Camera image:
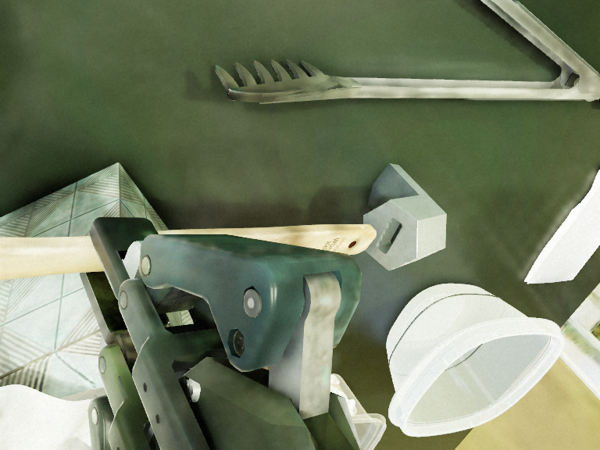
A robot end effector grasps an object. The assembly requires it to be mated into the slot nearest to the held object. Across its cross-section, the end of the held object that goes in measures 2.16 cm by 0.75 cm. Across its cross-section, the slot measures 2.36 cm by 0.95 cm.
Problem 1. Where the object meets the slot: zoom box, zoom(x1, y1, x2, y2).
zoom(270, 150, 440, 320)
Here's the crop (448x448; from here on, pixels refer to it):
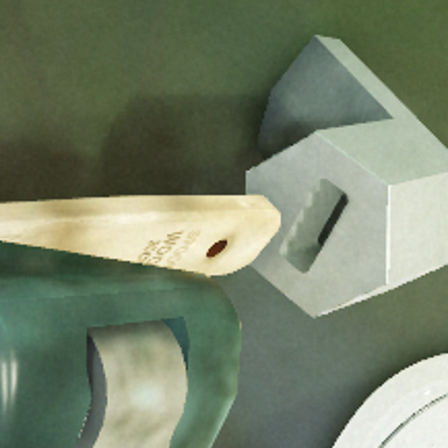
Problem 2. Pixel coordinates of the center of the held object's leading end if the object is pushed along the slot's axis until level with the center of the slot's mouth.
x=266, y=231
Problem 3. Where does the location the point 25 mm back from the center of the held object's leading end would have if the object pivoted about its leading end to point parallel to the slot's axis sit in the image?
x=198, y=249
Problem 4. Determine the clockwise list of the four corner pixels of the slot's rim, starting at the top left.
x=320, y=174, x=351, y=197, x=305, y=276, x=277, y=252
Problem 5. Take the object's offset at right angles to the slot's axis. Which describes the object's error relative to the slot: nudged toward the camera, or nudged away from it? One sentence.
It's nudged away from the camera.
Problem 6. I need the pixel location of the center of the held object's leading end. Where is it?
x=261, y=233
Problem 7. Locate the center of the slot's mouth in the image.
x=313, y=225
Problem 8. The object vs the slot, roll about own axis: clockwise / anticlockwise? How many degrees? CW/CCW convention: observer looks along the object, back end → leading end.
Clockwise, 8.3 deg
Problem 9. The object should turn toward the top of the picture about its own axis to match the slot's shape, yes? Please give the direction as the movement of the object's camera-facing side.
Yes
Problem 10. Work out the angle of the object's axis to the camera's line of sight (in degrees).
34.9 deg
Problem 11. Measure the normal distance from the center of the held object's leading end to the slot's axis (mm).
13 mm
